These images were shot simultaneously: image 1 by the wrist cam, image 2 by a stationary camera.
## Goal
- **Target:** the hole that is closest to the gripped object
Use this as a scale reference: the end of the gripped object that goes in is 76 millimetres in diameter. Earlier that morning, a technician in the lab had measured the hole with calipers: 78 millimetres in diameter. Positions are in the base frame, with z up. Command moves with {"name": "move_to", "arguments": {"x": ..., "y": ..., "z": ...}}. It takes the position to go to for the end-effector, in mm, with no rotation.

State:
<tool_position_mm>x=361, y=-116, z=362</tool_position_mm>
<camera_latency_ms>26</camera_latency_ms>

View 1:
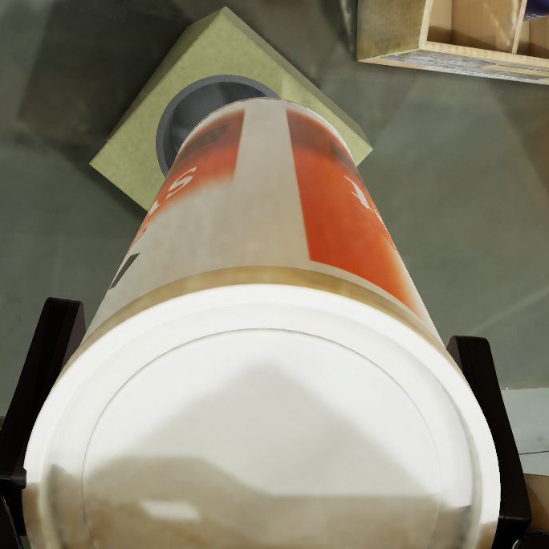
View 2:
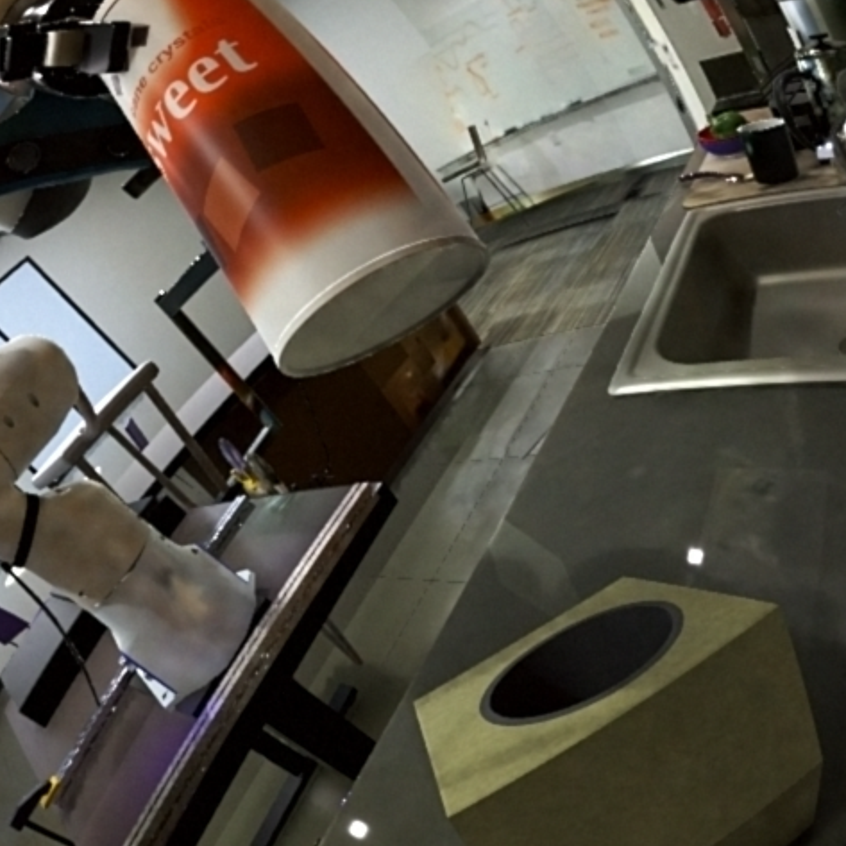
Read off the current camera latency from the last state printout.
26 ms
